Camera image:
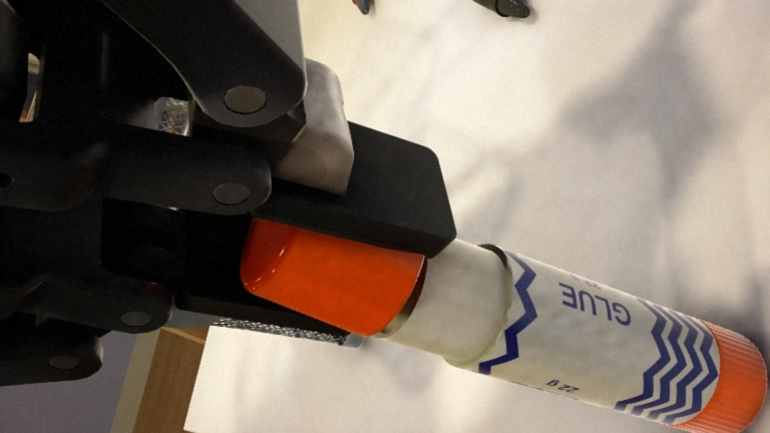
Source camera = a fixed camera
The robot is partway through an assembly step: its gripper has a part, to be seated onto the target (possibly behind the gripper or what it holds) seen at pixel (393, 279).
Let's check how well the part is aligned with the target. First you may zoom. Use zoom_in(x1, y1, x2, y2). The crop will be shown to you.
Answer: zoom_in(220, 170, 480, 430)
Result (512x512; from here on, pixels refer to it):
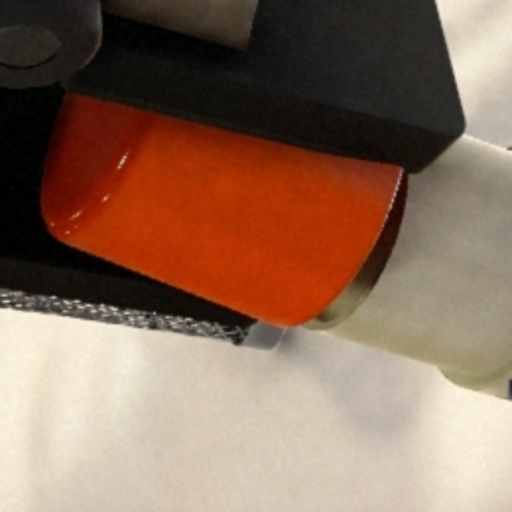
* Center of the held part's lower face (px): (328, 193)
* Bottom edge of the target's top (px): (305, 329)
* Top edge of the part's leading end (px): (379, 64)
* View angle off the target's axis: 61 degrees
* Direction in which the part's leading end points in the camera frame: [0.83, 0.38, 0.40]
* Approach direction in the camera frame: [0.84, 0.30, 0.45]

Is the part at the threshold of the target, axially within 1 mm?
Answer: No
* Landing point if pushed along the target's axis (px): (368, 207)

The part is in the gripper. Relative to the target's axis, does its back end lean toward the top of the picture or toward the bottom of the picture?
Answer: Up

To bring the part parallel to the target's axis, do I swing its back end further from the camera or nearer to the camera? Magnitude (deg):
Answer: 3 degrees nearer

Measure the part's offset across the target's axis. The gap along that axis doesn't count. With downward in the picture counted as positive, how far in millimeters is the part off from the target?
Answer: -1.6 mm

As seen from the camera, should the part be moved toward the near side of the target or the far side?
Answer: far
